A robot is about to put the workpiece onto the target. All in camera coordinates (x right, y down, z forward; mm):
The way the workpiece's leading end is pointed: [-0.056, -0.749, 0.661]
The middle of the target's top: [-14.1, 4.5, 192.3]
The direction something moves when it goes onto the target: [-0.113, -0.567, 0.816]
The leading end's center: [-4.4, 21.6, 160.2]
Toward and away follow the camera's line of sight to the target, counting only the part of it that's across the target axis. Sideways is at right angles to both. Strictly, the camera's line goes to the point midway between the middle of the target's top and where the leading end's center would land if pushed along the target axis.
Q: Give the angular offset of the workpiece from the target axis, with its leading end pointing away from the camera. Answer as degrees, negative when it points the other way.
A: -14

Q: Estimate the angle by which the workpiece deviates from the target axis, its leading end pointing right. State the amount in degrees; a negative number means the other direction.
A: 4

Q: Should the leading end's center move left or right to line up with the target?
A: left

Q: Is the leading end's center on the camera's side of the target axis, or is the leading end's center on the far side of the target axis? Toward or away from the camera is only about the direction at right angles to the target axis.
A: camera's side
